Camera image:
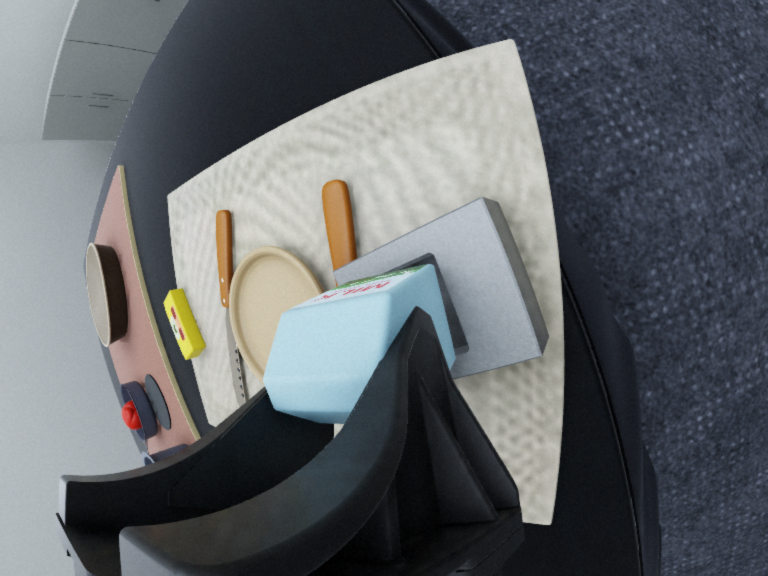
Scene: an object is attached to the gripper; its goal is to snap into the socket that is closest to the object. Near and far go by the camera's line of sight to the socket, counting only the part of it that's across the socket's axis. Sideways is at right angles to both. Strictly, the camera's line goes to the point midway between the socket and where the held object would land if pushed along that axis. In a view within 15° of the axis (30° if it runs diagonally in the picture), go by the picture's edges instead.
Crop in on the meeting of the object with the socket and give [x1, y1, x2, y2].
[260, 130, 580, 450]
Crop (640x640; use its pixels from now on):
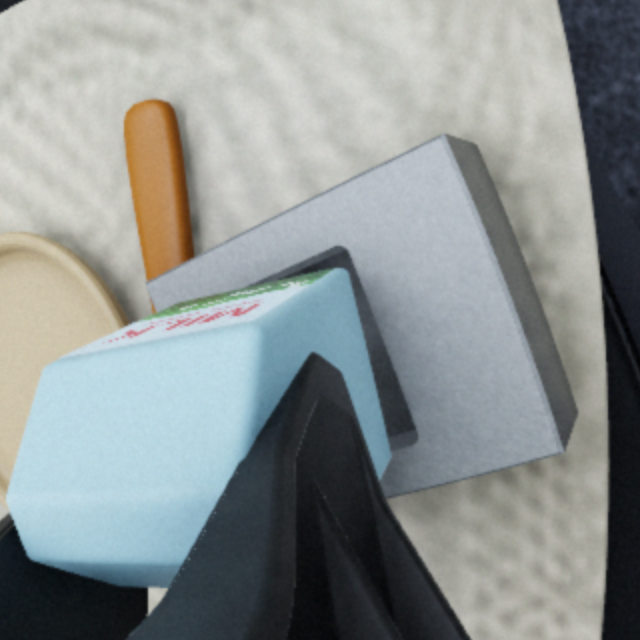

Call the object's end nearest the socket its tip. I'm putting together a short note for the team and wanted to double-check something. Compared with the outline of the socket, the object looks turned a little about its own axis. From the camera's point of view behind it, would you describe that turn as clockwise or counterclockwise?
Clockwise

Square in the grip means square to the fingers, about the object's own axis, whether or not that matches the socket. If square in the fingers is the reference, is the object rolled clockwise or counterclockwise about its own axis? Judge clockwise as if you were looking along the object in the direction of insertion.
Clockwise

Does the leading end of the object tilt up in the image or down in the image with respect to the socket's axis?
Up

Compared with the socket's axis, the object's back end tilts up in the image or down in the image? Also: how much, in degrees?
8 degrees down

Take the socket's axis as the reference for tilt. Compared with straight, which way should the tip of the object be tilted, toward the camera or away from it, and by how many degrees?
Toward the camera, 6°

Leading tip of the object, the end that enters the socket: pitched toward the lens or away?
Away

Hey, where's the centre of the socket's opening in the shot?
(299, 373)

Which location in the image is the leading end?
(282, 379)

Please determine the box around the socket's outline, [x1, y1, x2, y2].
[192, 241, 421, 484]

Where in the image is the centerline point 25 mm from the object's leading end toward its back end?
(242, 416)

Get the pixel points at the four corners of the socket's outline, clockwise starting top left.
(192, 311), (344, 241), (421, 442), (259, 484)

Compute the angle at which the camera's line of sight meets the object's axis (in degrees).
27

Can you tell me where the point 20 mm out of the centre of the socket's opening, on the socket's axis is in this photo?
(259, 392)

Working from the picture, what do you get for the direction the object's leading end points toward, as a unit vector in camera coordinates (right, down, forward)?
[0.38, -0.23, 0.89]

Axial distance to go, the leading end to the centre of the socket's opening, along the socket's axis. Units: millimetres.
8 mm

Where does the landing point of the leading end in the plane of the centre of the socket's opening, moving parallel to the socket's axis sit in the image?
(298, 372)
